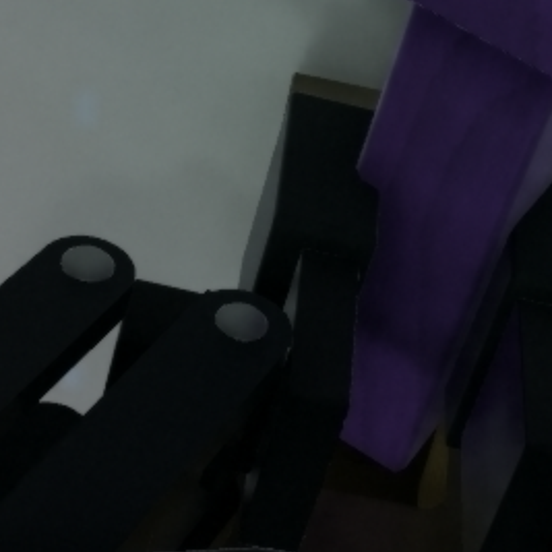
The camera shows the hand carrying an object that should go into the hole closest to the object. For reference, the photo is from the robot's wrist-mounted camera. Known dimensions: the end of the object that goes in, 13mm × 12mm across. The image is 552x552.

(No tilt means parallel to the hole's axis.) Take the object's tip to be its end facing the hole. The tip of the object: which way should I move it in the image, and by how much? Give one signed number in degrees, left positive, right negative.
-3.6°
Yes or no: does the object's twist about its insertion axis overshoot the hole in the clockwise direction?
Yes
